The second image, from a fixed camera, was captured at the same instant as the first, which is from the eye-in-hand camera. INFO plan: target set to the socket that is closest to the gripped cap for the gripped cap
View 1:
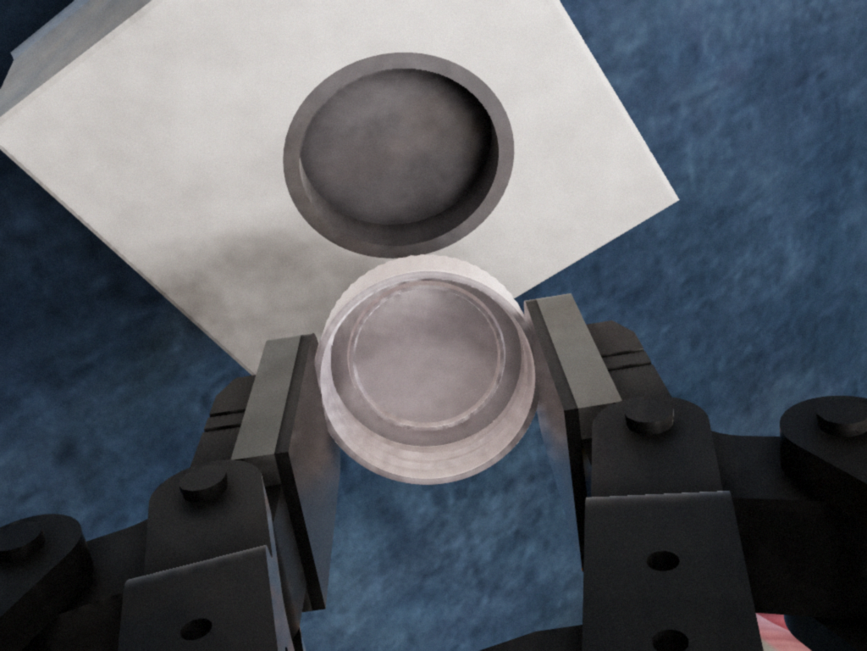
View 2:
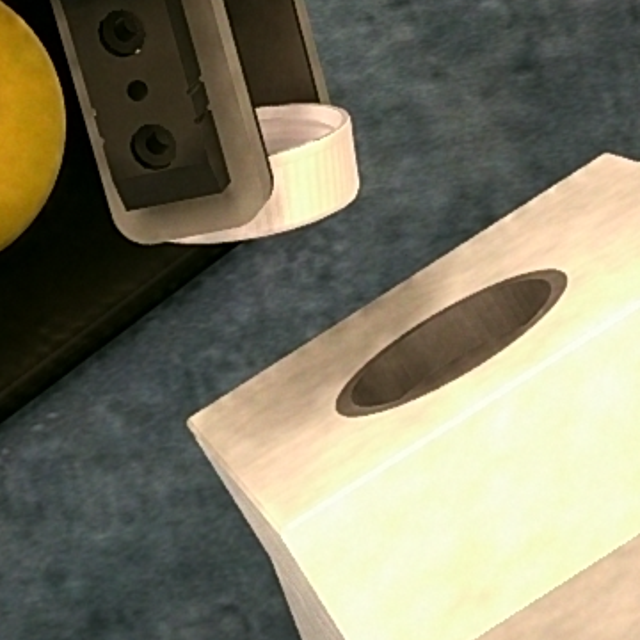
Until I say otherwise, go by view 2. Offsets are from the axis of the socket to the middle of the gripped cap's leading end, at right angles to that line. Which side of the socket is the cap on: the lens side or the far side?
the far side

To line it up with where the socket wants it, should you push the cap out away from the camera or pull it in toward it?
Pull in
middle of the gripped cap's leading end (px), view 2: (251, 211)
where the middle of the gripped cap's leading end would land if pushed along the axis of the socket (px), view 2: (357, 384)

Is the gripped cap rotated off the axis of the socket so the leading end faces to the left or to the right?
left
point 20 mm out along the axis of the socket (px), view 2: (379, 225)
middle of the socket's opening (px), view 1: (400, 162)

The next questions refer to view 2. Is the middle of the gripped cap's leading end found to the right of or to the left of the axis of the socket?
left
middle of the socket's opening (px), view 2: (450, 342)
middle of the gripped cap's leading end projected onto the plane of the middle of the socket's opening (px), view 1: (405, 243)
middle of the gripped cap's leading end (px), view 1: (426, 354)
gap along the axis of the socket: 30.2 mm
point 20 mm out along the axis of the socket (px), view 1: (413, 228)
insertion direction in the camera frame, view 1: [-0.13, -0.62, 0.78]
